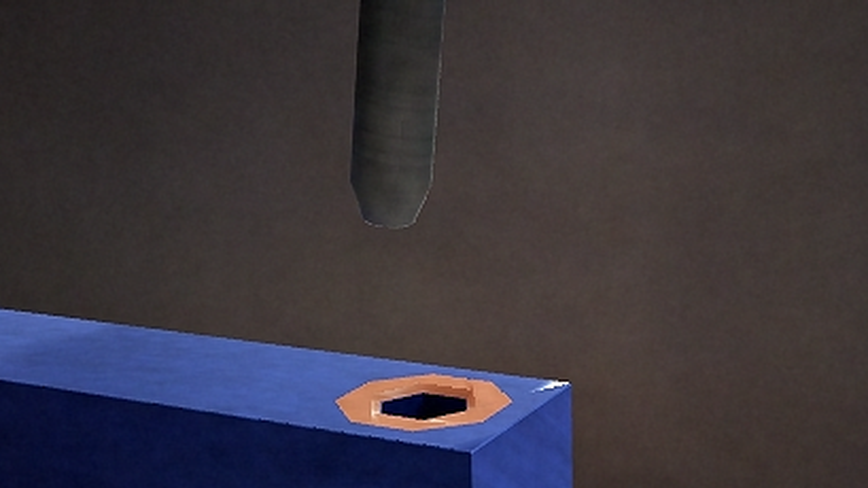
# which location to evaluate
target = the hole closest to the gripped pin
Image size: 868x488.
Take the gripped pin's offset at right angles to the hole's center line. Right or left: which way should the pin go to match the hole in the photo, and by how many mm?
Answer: Right, 3.6 mm
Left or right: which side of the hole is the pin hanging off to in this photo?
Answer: left
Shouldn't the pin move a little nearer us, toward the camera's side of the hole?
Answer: No
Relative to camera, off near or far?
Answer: Near
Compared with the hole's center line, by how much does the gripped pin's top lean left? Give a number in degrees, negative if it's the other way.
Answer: -6
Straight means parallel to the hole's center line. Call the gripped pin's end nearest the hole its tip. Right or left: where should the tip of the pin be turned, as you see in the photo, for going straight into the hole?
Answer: right
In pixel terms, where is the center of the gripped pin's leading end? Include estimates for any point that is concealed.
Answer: (388, 220)
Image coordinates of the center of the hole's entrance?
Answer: (423, 401)
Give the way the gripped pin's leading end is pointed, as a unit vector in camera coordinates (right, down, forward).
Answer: [-0.10, 0.92, 0.38]
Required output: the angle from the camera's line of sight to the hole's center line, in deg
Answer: 72°
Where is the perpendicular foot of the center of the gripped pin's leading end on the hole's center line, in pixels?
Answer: (416, 208)
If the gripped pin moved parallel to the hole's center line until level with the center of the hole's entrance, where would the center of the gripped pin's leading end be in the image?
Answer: (396, 419)
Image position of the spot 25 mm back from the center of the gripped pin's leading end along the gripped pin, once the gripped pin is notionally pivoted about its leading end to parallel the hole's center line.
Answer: (379, 14)
